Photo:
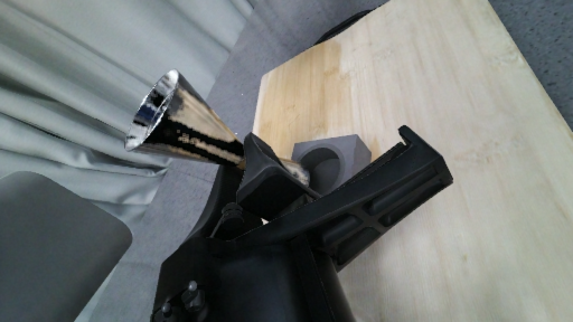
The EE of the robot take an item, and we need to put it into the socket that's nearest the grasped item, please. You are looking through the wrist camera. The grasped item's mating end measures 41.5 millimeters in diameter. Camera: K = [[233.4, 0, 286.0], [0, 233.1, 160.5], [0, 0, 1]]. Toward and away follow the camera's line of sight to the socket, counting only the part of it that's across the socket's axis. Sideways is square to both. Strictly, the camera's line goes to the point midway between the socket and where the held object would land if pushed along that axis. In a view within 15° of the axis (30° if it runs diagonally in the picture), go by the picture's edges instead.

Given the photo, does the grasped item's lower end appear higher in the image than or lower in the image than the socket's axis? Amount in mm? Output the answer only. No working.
Lower, 21.1 mm
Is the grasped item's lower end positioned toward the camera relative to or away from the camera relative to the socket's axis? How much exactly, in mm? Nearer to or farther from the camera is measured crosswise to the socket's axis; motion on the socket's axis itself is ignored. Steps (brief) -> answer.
Leading end at [288, 183], socket at [316, 171]
Gap along the axis ≈ 6.8 mm
Pushed straight in, it lands at [293, 186]
Its miss has a component of 10.2 px away from the camera
Scale that way ≈ 0.92 px/mm
Offset = 10.2 / 0.92 = 11.1 mm
Answer: Away, 11.1 mm
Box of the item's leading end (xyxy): [269, 160, 309, 208]
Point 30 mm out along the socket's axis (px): [294, 154]
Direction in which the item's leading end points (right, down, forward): [0.61, 0.39, 0.69]
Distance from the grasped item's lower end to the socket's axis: 23.8 mm
